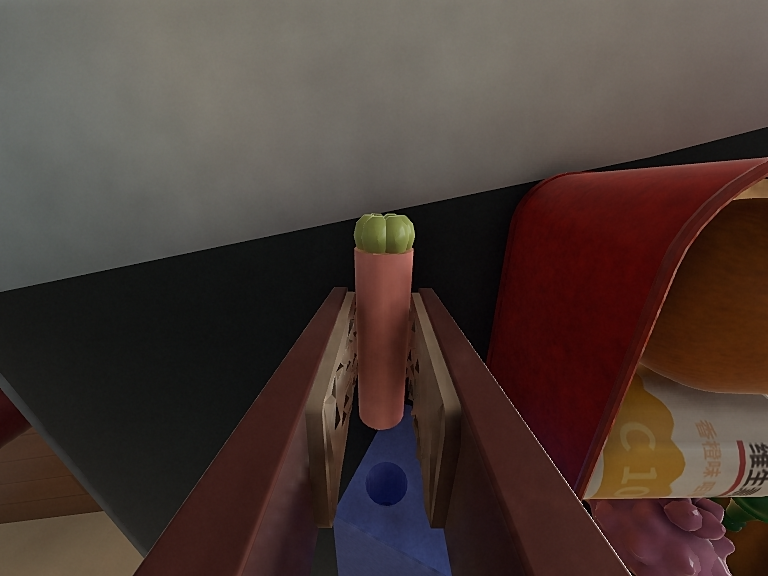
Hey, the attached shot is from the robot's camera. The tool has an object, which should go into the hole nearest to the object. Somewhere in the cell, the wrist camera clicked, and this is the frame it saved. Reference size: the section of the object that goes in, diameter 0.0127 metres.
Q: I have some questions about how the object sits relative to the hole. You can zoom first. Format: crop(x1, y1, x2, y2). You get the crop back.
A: crop(270, 206, 640, 576)
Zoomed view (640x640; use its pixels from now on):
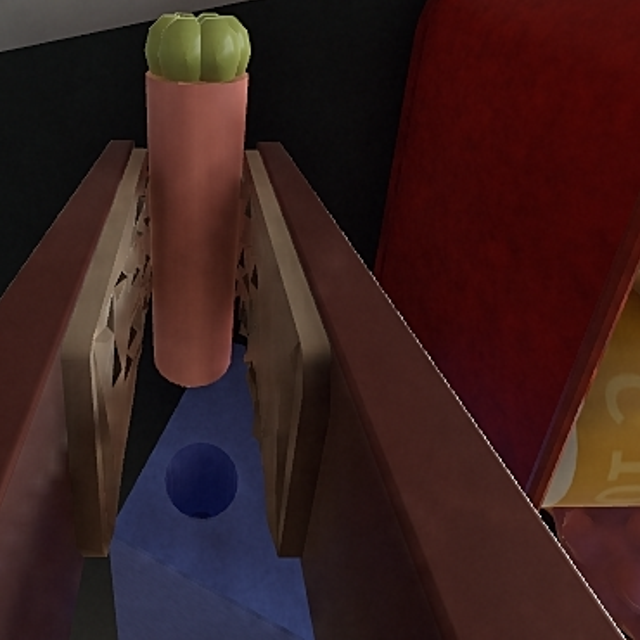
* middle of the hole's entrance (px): (201, 477)
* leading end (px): (192, 361)
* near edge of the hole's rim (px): (201, 519)
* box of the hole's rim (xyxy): [165, 442, 237, 518]
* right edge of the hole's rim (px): (238, 478)
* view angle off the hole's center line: 33.3°
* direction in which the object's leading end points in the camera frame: [-0.02, 0.94, 0.34]

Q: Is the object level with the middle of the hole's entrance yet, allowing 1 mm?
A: no
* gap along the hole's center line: 31 mm
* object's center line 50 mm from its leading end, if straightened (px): (192, 58)
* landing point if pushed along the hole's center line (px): (192, 488)

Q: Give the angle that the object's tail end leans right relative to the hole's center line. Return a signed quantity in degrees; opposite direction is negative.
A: +0.7

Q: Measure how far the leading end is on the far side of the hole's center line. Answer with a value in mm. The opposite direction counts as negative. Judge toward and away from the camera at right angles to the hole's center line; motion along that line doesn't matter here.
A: -2

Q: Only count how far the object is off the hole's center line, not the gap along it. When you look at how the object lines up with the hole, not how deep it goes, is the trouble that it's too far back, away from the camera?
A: No
